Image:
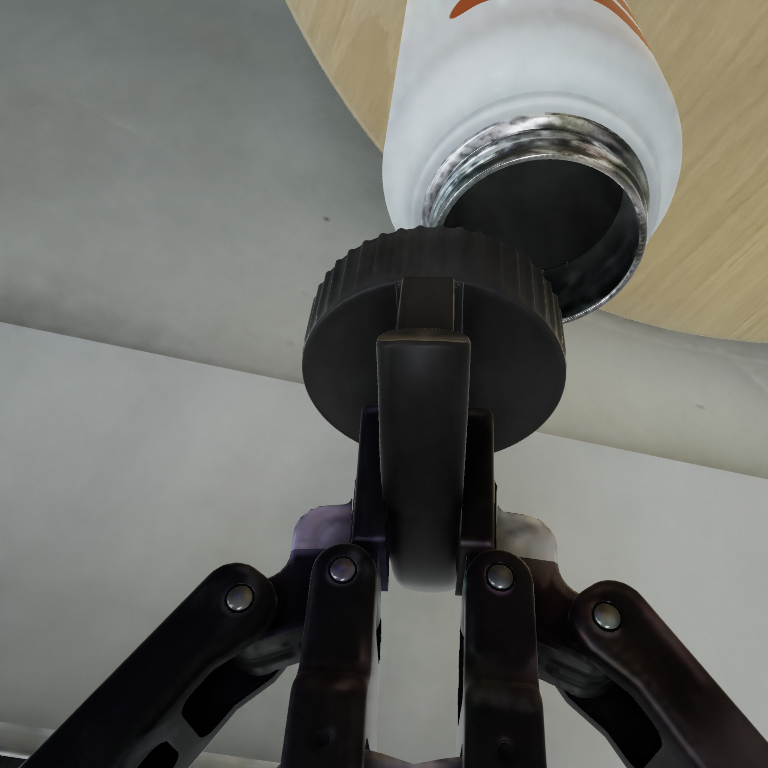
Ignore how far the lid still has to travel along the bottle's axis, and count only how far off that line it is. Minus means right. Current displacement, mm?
28.7 mm

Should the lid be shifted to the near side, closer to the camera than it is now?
Yes

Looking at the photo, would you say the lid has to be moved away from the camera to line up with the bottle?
No

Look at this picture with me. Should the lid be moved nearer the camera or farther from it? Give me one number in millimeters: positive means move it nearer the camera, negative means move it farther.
+13.3 mm
